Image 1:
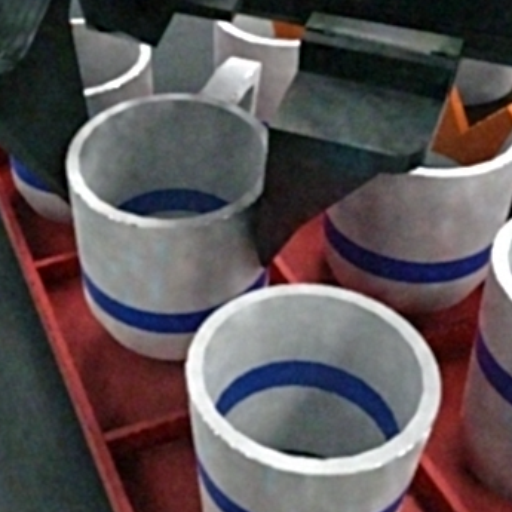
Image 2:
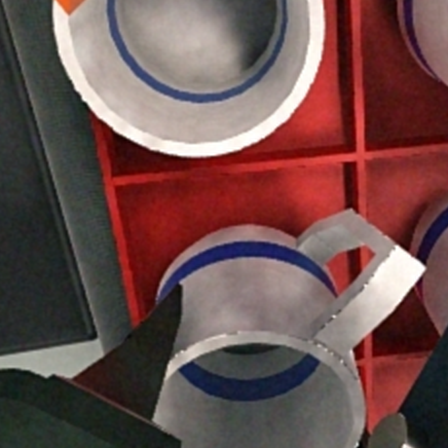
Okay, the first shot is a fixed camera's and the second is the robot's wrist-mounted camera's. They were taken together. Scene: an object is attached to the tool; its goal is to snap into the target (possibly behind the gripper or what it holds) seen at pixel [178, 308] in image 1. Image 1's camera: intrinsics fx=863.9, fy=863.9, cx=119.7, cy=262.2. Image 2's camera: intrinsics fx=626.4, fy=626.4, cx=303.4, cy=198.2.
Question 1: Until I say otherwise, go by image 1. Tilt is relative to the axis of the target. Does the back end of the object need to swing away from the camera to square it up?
Yes

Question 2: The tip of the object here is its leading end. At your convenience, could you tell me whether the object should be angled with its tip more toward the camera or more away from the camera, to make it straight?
Toward

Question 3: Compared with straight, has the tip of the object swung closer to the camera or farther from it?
farther
